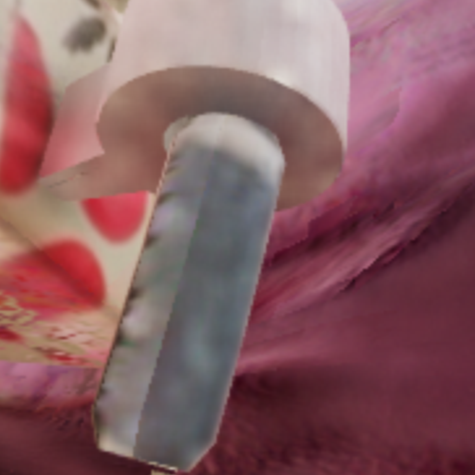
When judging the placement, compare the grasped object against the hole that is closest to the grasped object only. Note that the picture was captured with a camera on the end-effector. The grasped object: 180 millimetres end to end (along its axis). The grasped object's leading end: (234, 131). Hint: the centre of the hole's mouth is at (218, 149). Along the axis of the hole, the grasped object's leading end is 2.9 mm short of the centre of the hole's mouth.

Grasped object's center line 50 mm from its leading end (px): (170, 388)
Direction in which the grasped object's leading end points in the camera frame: [0.28, -0.89, 0.36]
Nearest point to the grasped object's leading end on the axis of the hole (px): (216, 160)
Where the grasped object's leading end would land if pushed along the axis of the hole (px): (235, 120)
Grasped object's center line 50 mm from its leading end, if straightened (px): (191, 380)
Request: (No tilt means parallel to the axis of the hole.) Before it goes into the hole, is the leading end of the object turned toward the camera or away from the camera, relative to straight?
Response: toward
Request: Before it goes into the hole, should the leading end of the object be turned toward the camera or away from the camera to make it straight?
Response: away
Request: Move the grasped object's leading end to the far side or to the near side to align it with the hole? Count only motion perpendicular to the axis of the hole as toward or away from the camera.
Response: Far side
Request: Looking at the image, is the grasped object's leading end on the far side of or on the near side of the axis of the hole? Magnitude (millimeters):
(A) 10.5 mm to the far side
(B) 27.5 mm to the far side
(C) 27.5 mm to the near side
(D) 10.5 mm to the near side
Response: D
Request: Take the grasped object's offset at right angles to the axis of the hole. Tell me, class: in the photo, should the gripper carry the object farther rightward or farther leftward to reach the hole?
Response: It should carry it farther leftward.
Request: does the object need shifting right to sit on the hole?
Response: no
